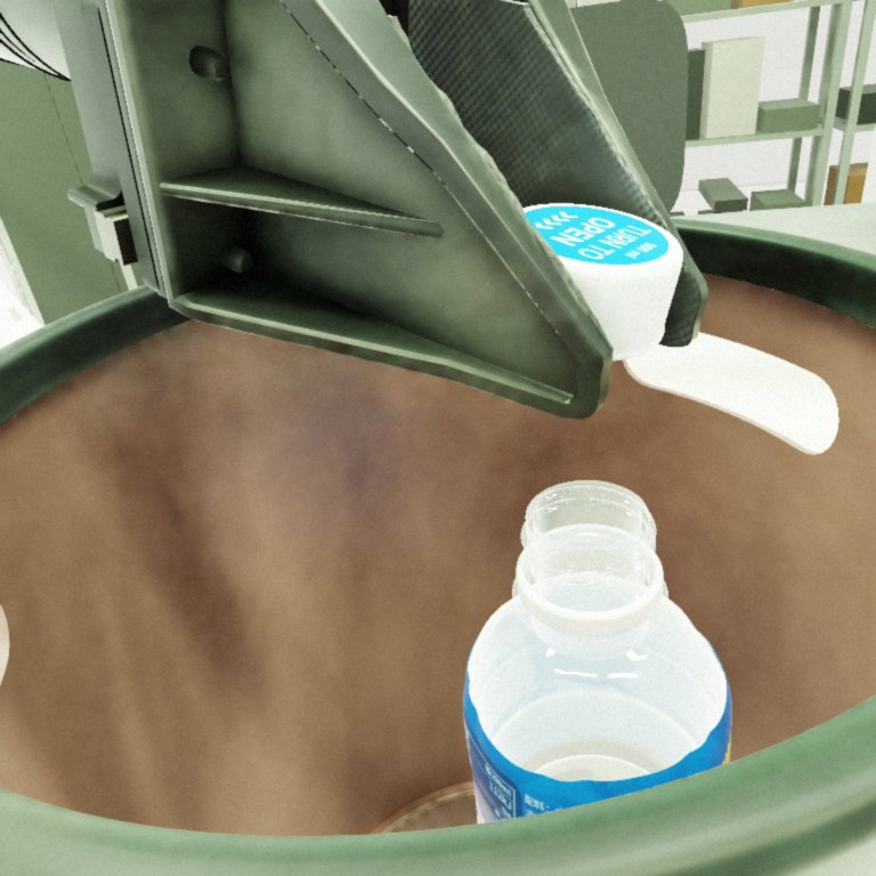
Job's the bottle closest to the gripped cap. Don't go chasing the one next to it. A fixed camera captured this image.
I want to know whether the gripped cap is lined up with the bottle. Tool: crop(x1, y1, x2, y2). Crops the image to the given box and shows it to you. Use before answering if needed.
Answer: crop(300, 230, 810, 740)
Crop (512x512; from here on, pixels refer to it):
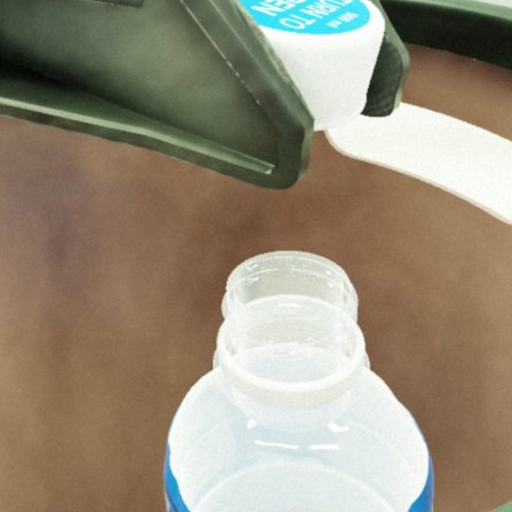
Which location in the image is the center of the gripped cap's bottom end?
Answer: (274,85)
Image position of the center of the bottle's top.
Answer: (287,283)
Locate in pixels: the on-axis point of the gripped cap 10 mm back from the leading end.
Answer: (286,31)
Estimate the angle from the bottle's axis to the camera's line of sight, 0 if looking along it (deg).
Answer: 53.7°
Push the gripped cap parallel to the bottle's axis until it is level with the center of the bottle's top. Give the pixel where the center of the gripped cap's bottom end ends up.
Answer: (277,279)
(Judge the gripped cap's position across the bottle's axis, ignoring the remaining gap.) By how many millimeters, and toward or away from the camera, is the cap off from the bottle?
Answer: 1.1 mm away from the camera.
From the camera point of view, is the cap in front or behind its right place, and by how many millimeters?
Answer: Behind, 1.1 mm
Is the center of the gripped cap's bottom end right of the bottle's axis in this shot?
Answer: no
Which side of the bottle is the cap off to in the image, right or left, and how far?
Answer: Left, 2.0 mm
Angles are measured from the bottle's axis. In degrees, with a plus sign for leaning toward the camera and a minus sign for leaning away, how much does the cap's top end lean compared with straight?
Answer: +6.4°
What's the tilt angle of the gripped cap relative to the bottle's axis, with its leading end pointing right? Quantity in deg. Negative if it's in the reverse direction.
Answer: -12.0
